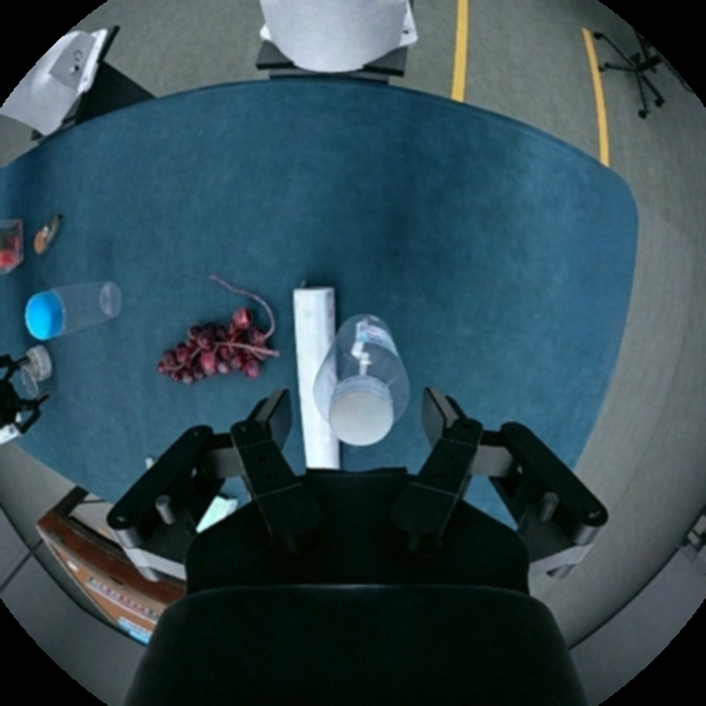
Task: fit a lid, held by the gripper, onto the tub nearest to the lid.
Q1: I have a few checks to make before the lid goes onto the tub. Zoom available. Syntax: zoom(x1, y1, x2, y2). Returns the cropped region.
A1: zoom(0, 290, 140, 430)
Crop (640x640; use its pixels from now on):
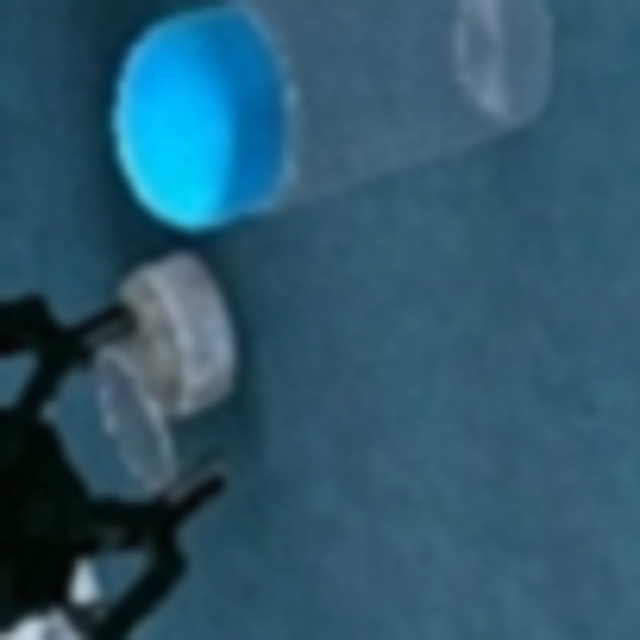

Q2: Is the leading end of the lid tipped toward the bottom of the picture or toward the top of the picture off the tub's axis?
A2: up

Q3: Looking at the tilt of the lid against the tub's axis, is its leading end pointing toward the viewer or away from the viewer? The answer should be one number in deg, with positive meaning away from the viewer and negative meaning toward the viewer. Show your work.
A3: If it were straight, the lid would be seen about 65° from end-on
It's seen about 68° from end-on
Its rear end leans 68 - 65 = 3° away from the viewer, so its leading end points toward the viewer
=> -3
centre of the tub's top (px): [144, 349]
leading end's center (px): [153, 409]
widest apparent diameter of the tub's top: 137 px
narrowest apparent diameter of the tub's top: 49 px
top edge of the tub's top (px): [124, 282]
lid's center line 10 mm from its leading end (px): [135, 420]
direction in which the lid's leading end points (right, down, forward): [0.03, -0.38, 0.92]
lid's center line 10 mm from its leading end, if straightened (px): [135, 418]
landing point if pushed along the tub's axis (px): [164, 404]
